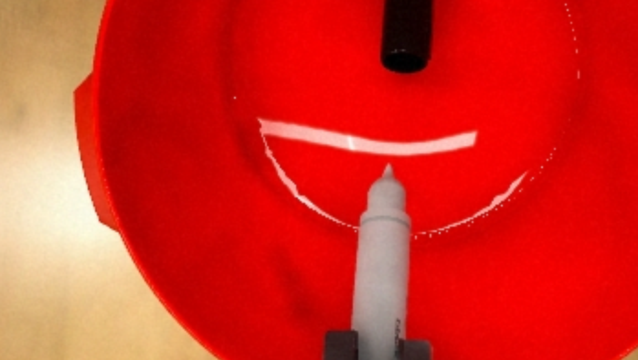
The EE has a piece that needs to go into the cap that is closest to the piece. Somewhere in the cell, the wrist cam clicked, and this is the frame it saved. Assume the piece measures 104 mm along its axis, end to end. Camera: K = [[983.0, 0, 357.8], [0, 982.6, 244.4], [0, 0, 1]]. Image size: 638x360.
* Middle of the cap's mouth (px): (404, 62)
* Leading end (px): (389, 164)
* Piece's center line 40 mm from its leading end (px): (379, 321)
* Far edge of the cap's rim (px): (403, 72)
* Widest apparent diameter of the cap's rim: 42 px
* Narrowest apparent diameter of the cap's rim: 20 px
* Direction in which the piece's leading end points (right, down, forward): [0.07, -0.88, 0.47]
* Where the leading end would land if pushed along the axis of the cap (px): (396, 57)

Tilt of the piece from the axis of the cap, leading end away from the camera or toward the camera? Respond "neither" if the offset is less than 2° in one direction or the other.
Away

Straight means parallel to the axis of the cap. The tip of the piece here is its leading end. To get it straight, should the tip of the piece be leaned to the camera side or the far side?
Lean it 11° to the camera side.

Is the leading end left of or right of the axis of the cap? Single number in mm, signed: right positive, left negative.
-2

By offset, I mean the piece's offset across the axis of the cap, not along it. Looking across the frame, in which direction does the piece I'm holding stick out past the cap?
To the left.

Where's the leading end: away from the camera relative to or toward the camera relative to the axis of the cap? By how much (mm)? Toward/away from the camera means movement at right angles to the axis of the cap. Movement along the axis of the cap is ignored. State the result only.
Toward, 3 mm
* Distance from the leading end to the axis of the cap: 3 mm
